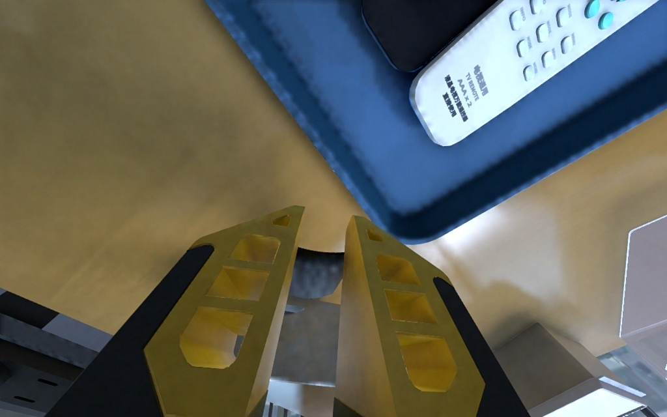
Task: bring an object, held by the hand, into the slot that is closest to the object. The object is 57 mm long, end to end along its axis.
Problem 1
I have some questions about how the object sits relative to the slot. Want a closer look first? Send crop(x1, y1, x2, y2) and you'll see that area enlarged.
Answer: crop(210, 180, 400, 370)
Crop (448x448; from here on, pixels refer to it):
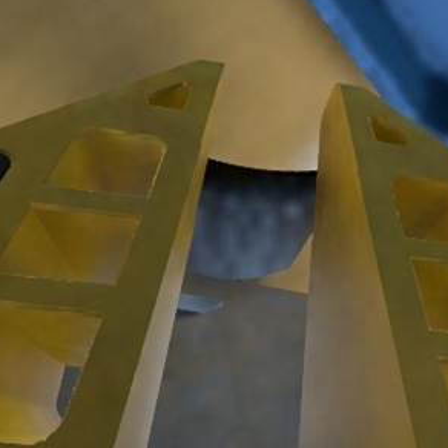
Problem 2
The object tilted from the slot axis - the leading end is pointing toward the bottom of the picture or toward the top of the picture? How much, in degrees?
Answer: 2° down
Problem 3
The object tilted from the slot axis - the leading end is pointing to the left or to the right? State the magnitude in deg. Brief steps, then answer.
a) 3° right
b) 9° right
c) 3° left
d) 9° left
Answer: Leading end at (220, 265)
50 mm back along its center line: (244, 185)
If it were straight, that would be at (285, 198)
The difference has a component of 40.4 px to the left
At about 5.12 px/mm, that's 40.4 / 5.12 = 7.9 mm
Its tail end leans asin(7.9 / 50) = 9° that way, so its leading end points to the right
=> b
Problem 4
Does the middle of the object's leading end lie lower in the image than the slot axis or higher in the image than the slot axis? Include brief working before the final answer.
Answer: Leading end at (220, 265), slot at (155, 302)
Gap along the axis ≈ 18.5 mm
Pushed straight in, it lands at (205, 282)
Its miss has a component of 24.3 px toward the top of the picture
Scale that way ≈ 3.8 px/mm
Offset = 24.3 / 3.8 = 6.4 mm
=> Higher
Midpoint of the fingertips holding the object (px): (274, 88)
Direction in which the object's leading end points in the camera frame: [-0.19, 0.60, 0.78]
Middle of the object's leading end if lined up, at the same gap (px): (166, 287)
